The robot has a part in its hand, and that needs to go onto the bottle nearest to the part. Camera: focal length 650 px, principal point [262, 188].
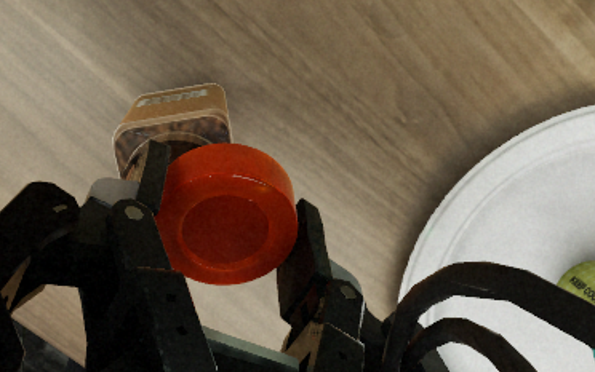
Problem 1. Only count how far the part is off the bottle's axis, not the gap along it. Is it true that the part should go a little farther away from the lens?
Yes

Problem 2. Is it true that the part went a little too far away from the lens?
No

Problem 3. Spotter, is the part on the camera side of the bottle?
Yes

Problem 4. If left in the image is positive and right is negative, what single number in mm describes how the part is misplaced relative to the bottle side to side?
-16 mm

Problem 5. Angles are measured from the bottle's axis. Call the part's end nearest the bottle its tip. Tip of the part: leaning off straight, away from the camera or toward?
Toward
